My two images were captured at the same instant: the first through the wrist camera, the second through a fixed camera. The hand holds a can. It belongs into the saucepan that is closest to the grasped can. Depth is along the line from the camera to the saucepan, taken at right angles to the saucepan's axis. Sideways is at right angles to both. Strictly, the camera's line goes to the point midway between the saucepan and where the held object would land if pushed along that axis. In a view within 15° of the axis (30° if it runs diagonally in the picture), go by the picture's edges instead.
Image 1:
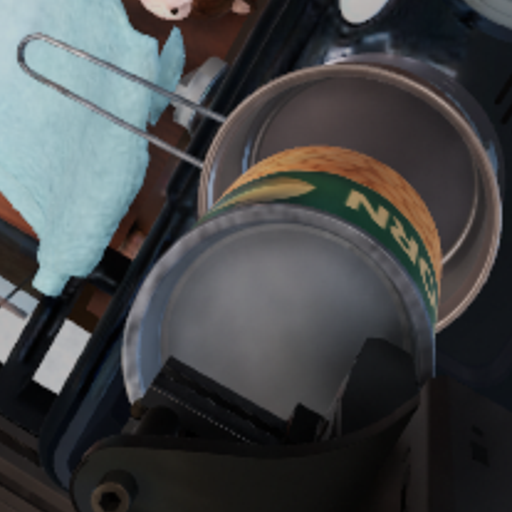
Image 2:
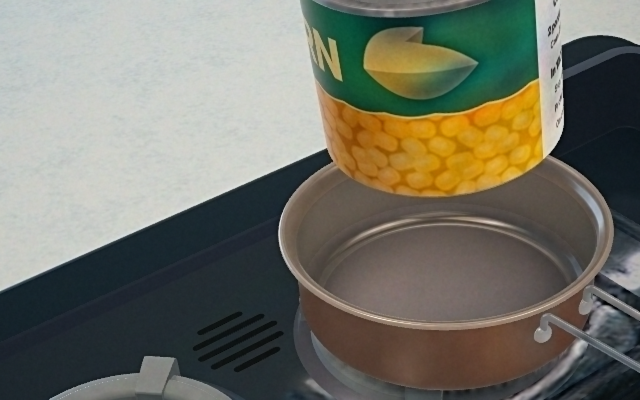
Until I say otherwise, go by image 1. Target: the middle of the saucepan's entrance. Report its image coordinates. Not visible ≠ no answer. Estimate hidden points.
(347, 215)

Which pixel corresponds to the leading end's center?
(323, 261)

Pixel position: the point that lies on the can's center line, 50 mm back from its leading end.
(283, 348)

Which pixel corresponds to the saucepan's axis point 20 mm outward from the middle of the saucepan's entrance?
(334, 242)

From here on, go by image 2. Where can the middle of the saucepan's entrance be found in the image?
(444, 220)

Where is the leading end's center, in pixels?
(443, 127)

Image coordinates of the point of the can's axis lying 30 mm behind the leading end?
(433, 32)

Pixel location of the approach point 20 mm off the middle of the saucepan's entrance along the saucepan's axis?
(442, 163)

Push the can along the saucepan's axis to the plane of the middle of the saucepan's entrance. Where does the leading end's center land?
(445, 220)

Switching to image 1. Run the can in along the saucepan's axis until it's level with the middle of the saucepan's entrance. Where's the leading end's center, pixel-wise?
(346, 216)

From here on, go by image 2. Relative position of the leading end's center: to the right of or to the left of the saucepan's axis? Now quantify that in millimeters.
0 mm

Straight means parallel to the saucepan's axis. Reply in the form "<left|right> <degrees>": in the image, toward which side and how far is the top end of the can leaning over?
left 4

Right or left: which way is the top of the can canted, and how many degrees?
Left, 4 degrees

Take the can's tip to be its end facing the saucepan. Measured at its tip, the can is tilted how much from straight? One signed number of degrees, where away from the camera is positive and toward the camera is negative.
+3°

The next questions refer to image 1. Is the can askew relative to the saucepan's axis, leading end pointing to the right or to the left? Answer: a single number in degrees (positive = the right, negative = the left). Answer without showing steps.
-1
